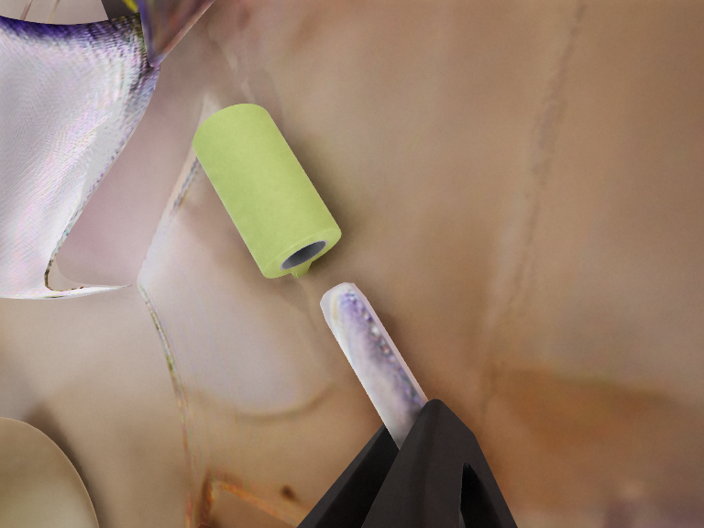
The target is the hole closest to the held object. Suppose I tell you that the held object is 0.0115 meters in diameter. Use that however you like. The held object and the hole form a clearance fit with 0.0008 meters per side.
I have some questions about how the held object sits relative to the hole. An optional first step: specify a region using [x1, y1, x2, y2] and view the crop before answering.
[210, 140, 510, 440]
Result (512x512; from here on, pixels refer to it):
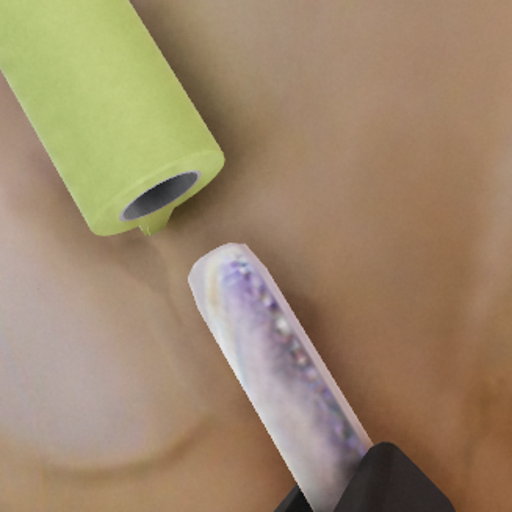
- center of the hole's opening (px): (160, 196)
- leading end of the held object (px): (213, 255)
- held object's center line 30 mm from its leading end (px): (321, 439)
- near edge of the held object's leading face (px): (209, 248)
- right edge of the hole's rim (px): (197, 174)
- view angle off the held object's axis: 78 degrees
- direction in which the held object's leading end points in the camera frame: [-0.51, -0.83, 0.24]
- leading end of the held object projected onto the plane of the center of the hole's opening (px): (171, 184)
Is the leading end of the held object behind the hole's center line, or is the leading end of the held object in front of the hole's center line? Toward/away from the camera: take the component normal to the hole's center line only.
in front
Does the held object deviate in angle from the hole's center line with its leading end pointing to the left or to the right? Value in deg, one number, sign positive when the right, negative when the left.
0
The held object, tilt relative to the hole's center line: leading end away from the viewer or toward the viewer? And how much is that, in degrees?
away, 4 degrees
